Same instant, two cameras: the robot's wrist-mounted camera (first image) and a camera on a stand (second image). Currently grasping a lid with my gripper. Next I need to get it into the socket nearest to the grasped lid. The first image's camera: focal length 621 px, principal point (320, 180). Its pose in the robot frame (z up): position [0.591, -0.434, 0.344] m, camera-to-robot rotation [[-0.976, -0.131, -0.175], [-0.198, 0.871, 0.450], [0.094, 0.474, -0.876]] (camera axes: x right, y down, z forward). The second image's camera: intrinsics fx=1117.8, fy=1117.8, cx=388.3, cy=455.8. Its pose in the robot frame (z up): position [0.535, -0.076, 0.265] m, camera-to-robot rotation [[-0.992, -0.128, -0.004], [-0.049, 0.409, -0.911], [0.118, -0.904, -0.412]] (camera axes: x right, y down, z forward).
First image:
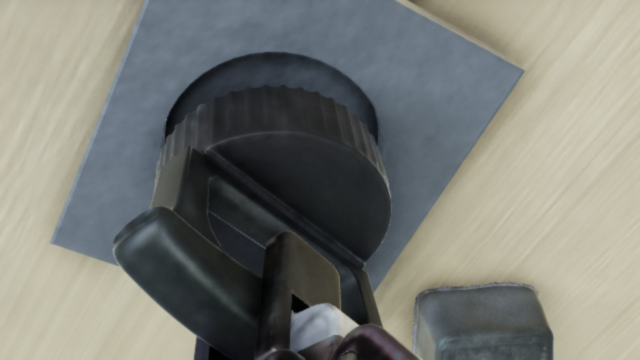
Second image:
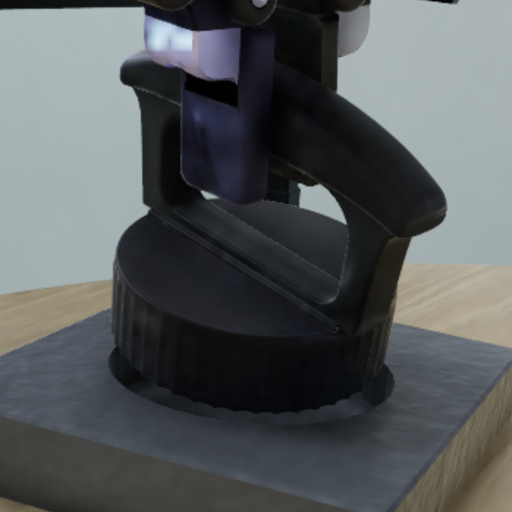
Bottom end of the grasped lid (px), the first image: (270, 177)
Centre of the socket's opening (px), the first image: (274, 161)
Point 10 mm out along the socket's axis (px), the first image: (275, 175)
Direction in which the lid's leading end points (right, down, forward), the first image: [-0.10, -0.66, 0.74]
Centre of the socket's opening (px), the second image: (254, 367)
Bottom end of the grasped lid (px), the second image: (250, 334)
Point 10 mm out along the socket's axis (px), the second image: (256, 330)
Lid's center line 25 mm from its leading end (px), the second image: (260, 245)
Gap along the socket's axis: 9.1 mm
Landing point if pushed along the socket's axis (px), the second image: (248, 368)
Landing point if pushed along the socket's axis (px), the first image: (270, 164)
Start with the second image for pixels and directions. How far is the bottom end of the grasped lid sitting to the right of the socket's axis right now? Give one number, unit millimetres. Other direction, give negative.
-1.4
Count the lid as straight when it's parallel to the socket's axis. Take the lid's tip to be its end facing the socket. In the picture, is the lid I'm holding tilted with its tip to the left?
Yes
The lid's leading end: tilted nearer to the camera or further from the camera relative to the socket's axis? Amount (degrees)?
13.4 degrees further
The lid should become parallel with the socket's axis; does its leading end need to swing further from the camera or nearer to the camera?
Nearer
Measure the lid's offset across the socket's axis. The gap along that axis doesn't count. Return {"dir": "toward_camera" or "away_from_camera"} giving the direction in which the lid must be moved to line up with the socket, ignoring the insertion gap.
{"dir": "away_from_camera"}
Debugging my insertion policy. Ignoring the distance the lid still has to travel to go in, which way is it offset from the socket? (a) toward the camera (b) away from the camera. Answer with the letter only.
a
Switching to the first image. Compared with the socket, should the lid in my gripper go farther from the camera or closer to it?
It should go closer to the camera.
